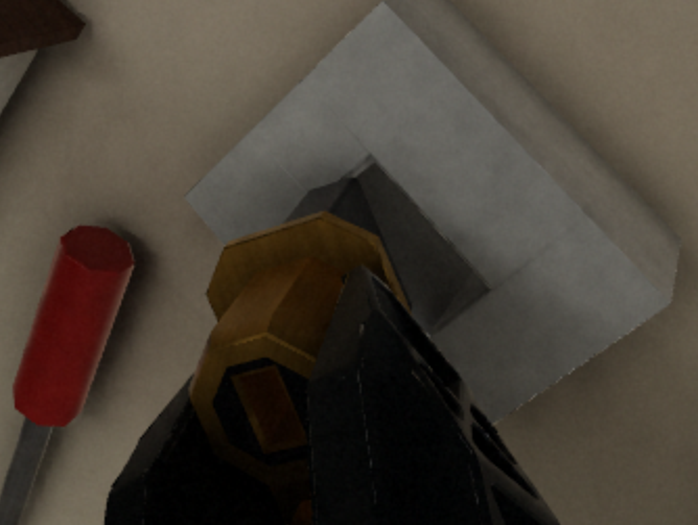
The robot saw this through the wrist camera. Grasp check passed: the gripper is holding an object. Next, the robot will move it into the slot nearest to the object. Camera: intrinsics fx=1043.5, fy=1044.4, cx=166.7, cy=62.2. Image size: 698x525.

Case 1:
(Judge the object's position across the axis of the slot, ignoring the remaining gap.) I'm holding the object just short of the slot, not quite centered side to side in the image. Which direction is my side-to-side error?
Leftward.
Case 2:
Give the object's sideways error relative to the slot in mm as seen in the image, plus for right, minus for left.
-6.2 mm
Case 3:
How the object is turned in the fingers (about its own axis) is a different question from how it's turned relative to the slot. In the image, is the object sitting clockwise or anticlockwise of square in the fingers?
clockwise
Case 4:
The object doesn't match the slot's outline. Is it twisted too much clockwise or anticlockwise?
clockwise
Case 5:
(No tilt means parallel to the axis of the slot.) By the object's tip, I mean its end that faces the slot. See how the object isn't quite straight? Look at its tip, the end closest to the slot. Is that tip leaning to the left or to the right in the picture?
Left
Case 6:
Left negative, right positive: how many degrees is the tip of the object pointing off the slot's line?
-7°
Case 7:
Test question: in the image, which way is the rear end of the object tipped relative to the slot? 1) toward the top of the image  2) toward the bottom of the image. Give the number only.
2
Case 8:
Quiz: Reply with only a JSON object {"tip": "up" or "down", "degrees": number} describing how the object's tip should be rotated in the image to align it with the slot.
{"tip": "down", "degrees": 2}
